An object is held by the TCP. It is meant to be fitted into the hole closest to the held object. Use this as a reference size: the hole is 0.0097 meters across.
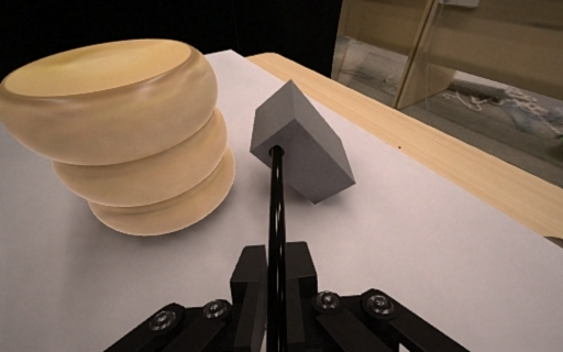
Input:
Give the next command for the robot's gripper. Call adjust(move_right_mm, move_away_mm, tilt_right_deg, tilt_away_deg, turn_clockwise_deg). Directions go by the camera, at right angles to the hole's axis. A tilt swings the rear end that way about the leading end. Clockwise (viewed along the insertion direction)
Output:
adjust(-0.2, 7.2, -1, 1, 0)

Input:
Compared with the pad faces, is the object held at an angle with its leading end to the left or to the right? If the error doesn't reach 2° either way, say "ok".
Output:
ok
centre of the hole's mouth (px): x=276, y=152
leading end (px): x=276, y=146
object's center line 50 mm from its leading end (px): x=277, y=219
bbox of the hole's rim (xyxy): [268, 146, 284, 158]
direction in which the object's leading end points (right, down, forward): [-0.02, -0.69, 0.72]
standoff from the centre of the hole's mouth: 3.8 mm
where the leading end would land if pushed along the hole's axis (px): x=276, y=142
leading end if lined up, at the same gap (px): x=276, y=156
